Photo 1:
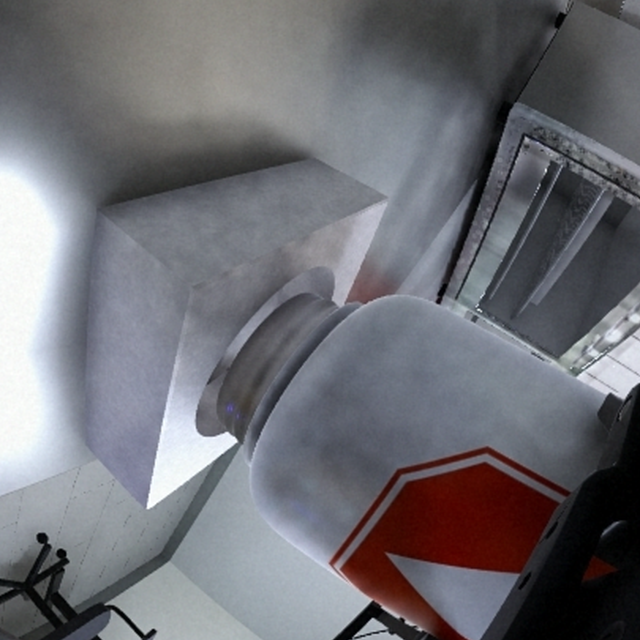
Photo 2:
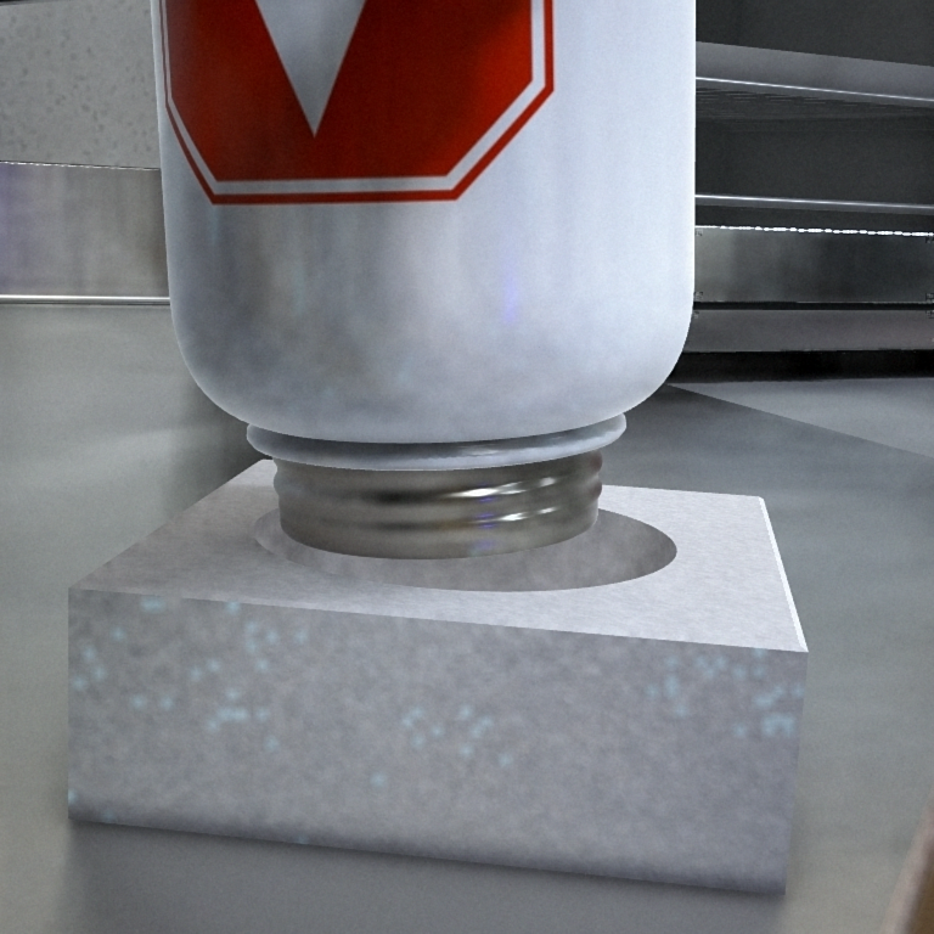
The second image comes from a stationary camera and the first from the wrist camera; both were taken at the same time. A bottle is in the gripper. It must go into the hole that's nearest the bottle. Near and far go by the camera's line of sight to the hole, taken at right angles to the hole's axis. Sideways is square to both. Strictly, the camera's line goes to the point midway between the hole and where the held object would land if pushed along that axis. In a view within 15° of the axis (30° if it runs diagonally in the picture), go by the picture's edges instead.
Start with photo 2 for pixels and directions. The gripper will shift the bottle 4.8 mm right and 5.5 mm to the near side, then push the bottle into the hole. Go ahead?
Not yet. That move goes the wrong way. Swing the bottle's rear end 4 degrees right, pivoting on its leading end. Shift the bottle 4.8 mm right and 5.5 mm to the far side. Then guide it straight in.
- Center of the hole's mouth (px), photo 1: (271, 356)
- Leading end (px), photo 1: (271, 361)
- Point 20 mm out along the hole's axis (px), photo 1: (314, 387)
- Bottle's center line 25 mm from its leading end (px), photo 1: (329, 400)
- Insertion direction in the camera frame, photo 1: [-0.76, -0.48, 0.44]
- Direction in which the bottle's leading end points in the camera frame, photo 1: [-0.77, -0.42, 0.49]
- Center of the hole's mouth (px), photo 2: (465, 533)
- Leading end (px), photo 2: (439, 519)
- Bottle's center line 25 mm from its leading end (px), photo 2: (435, 382)
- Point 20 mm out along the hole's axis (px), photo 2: (470, 427)
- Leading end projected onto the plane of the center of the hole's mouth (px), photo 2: (438, 539)
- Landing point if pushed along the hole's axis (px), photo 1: (263, 355)
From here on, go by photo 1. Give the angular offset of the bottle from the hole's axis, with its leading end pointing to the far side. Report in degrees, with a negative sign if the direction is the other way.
4
